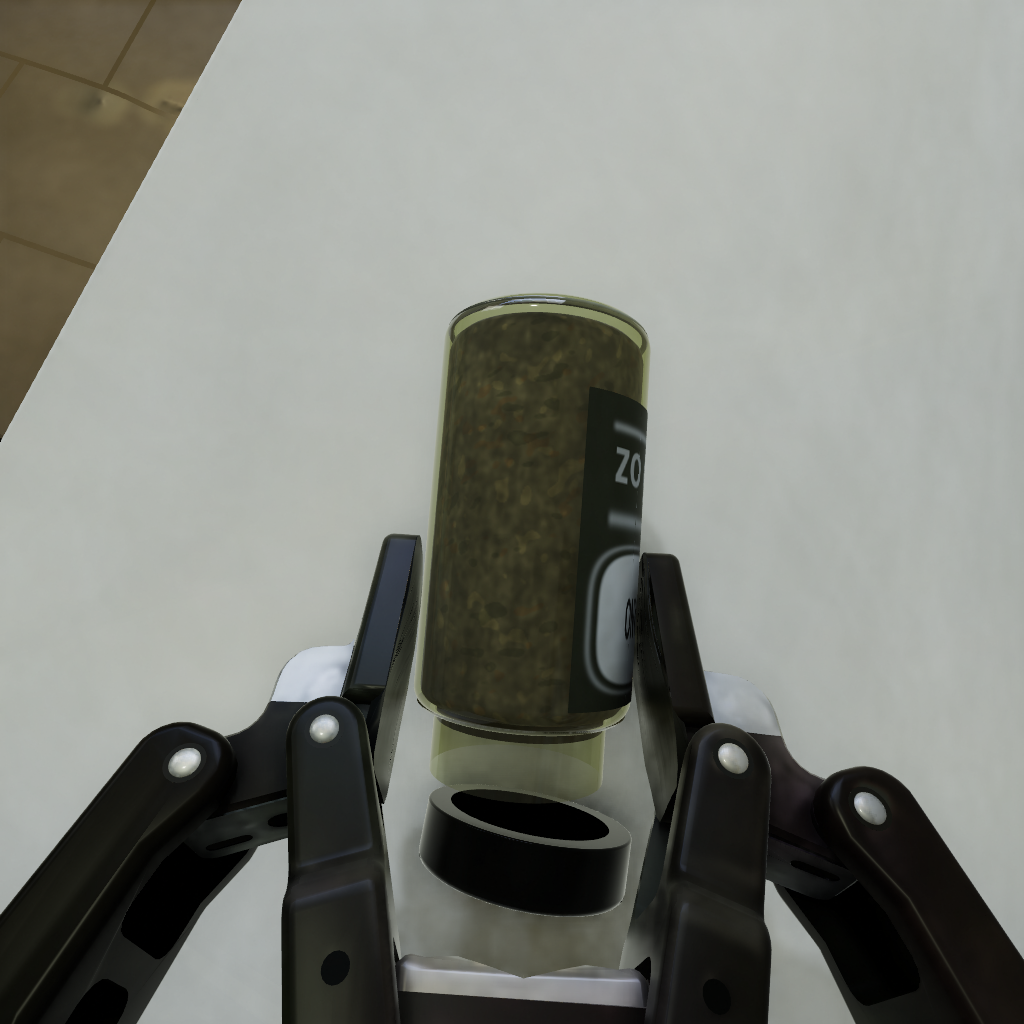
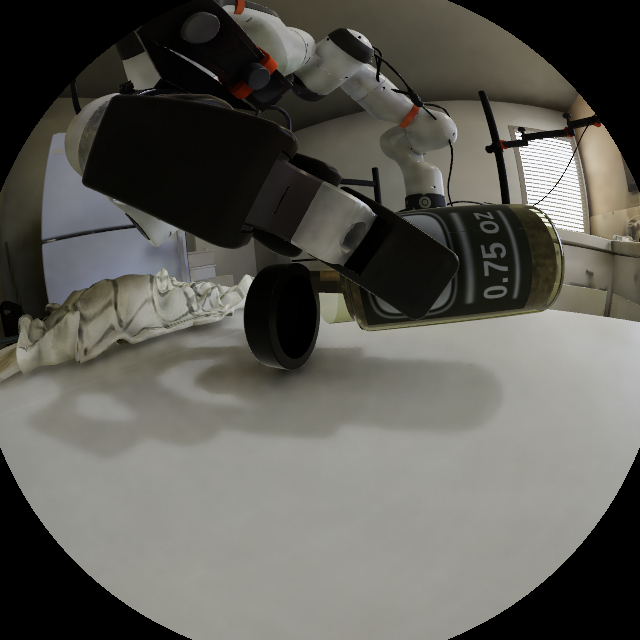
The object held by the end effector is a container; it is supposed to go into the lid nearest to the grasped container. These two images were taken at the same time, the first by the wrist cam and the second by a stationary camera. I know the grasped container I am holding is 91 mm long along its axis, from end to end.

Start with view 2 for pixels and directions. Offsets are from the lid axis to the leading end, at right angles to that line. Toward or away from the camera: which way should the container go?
Toward the camera
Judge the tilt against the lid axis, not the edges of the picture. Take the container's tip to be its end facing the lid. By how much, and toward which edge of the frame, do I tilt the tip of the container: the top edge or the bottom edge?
9° toward the top edge
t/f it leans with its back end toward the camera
false
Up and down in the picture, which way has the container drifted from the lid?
Up
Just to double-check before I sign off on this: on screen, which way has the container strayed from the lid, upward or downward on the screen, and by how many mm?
Upward, 15 mm
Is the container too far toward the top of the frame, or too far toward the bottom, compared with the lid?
Too far toward the top
